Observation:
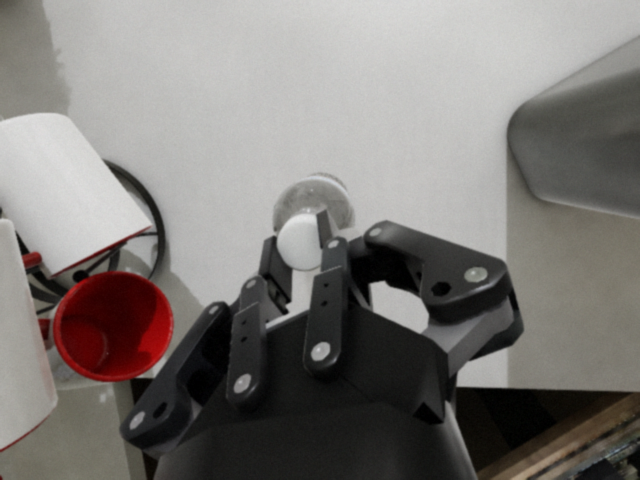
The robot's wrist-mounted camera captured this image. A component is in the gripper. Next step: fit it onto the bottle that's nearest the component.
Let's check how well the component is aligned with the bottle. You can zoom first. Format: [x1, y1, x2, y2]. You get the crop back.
[250, 190, 370, 310]
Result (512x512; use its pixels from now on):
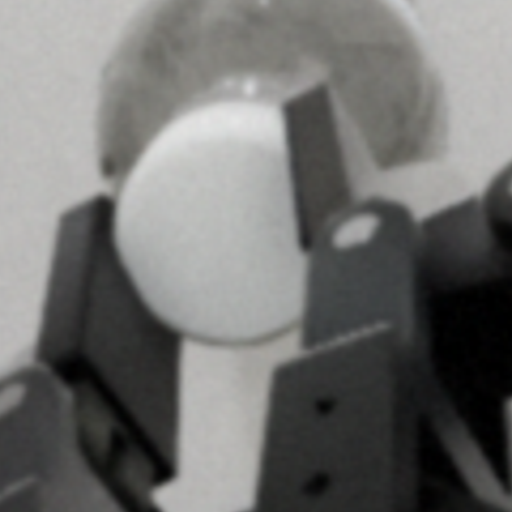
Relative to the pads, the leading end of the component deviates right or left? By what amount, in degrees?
1.6° left
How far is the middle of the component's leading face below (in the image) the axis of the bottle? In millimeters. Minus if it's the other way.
-1.8
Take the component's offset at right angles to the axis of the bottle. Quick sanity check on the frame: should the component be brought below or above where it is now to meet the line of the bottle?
Below
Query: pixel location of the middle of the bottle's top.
[250, 183]
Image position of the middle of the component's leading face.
[238, 212]
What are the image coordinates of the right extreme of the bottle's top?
[353, 184]
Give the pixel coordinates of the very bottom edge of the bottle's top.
[251, 282]
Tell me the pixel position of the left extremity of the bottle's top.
[147, 182]
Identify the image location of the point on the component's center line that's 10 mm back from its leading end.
[231, 231]
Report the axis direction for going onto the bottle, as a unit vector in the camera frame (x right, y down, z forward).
[0.05, -0.24, 0.97]
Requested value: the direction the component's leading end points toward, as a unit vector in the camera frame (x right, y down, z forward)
[0.05, -0.24, 0.97]
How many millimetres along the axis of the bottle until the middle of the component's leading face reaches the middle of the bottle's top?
Can't tell exactly when looking along the axis: probably 23 to 45 mm. A side view would settle it.
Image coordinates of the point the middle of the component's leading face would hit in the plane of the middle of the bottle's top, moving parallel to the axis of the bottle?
[254, 172]
